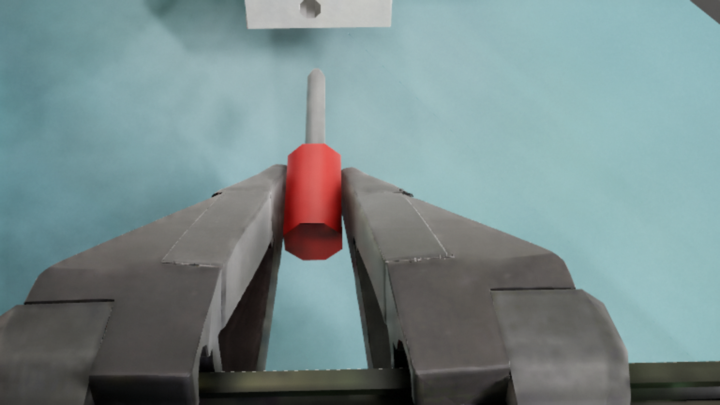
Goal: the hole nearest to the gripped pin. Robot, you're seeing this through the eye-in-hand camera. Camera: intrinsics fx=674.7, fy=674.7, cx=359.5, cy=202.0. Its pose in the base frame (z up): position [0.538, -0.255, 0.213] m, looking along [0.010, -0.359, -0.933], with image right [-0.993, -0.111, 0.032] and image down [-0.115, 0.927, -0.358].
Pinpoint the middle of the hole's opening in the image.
(310, 8)

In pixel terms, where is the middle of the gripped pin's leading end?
(316, 71)

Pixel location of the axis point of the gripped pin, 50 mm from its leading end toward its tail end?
(314, 197)

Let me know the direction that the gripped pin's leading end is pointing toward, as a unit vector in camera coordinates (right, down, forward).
[-0.03, -0.73, 0.68]

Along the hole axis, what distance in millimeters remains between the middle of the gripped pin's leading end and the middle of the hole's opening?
22 mm

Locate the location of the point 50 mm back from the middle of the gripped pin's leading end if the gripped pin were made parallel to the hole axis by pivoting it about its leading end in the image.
(316, 190)

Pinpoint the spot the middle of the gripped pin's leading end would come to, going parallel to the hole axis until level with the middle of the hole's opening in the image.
(316, 32)

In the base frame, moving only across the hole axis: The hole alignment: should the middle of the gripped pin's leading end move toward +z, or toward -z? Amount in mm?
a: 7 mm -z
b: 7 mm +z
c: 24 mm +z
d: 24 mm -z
b

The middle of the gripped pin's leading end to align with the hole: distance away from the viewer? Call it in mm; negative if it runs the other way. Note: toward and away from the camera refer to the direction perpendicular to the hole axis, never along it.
-8

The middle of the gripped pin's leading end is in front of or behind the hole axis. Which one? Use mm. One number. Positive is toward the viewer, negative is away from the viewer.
-8

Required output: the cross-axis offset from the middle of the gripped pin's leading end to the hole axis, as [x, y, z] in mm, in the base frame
[2.2, -3.0, 7.2]

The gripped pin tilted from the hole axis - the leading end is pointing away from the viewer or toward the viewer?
Toward

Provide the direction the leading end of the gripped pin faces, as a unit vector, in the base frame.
[0.12, -0.92, -0.38]

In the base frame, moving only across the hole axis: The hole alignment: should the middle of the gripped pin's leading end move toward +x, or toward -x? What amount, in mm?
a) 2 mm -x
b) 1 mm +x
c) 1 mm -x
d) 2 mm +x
d

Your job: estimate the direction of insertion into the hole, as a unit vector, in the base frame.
[0.13, -0.90, -0.42]

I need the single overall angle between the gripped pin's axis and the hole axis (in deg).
3 degrees
